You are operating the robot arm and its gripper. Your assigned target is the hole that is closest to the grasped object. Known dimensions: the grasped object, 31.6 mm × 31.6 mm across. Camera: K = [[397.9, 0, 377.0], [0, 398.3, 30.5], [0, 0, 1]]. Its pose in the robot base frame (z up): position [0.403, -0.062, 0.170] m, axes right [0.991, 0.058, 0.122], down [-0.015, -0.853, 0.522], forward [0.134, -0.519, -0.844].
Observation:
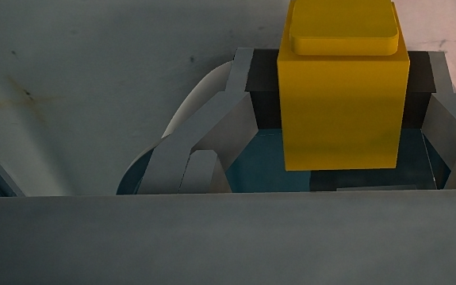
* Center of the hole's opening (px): (380, 223)
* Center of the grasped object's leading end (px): (340, 129)
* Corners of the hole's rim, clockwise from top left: (336, 188), (415, 184), (432, 264), (337, 271)
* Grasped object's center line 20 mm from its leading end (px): (342, 80)
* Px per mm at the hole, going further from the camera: 2.5

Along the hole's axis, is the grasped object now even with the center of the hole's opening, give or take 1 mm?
No
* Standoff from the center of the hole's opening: 45.8 mm
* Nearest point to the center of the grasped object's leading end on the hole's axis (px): (389, 136)
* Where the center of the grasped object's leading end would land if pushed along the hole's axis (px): (339, 216)

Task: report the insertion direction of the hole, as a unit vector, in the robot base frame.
[0.00, -1.00, 0.00]

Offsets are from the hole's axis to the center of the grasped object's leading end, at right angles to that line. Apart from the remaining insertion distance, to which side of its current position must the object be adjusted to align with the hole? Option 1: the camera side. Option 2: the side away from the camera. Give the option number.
1

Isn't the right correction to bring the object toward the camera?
Yes

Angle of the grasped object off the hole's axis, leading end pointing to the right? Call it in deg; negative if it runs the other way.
-1

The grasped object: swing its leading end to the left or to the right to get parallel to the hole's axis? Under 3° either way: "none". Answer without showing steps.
none

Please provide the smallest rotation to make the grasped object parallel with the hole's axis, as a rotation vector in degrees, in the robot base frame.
[0, 0, 1]

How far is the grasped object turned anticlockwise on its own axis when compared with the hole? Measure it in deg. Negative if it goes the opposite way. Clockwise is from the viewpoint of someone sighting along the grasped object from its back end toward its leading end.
-1

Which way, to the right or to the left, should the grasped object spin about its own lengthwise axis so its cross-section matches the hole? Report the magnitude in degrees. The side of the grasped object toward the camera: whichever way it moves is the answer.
1° right

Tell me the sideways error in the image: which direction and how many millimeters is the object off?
Left, 15.7 mm

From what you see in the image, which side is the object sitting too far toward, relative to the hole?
The left

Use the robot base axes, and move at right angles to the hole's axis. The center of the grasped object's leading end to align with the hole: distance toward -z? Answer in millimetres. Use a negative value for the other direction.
-4.1

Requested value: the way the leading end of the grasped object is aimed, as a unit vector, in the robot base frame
[-0.01, -1.00, 0.00]
